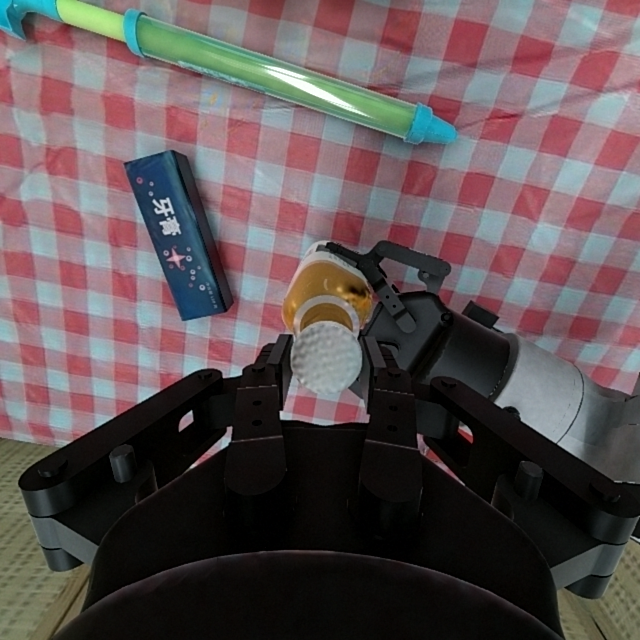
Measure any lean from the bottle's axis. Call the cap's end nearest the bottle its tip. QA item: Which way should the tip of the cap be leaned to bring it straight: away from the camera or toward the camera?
The tip should be leaned 18° toward the camera.
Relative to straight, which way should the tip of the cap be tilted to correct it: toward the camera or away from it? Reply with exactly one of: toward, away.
toward
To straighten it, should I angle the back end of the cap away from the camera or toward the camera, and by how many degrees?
Away from the camera, 18 degrees
